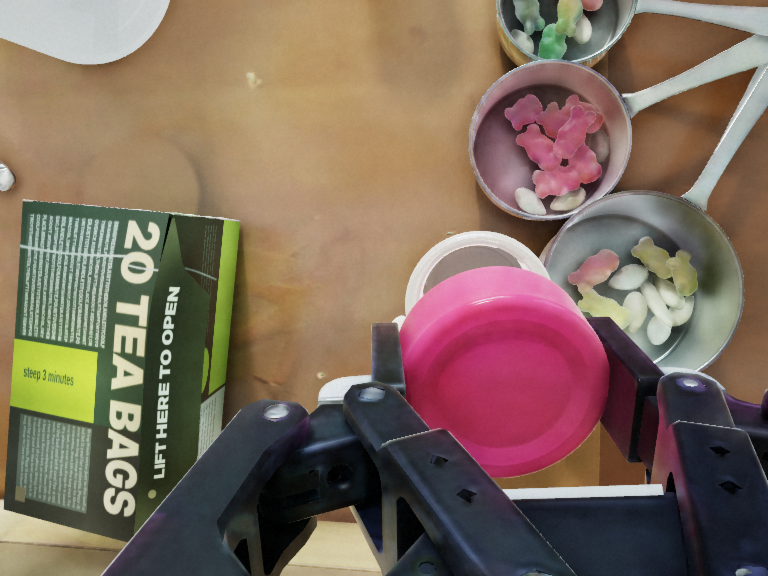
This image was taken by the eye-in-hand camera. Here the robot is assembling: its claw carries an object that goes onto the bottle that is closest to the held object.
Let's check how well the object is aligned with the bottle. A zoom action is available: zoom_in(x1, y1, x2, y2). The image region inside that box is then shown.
zoom_in(350, 190, 660, 500)
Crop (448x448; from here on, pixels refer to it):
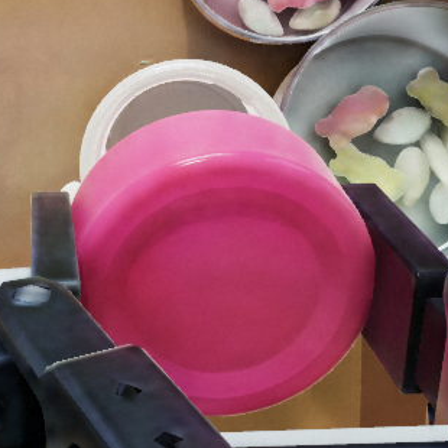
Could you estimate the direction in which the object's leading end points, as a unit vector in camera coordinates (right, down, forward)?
[-0.01, -0.37, 0.93]
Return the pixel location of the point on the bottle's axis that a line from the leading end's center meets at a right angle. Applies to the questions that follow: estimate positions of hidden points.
[191, 183]
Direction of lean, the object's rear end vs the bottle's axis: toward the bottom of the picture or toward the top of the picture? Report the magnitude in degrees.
down, 19°
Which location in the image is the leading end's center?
[204, 240]
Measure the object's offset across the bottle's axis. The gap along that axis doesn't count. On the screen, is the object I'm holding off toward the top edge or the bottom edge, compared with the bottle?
bottom
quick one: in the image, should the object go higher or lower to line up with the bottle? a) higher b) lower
a
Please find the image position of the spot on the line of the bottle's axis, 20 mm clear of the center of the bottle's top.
[188, 174]
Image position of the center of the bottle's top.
[186, 167]
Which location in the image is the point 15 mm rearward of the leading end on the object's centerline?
[219, 282]
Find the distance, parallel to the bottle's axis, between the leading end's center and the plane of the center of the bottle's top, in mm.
Hard to tell when looking along the axis: roughly 33 to 55 mm. A look from the side would settle it.
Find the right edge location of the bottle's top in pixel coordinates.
[293, 168]
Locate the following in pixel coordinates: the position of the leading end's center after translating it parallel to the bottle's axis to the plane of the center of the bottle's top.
[196, 213]
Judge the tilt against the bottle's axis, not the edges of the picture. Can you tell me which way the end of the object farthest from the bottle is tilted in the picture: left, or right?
Right
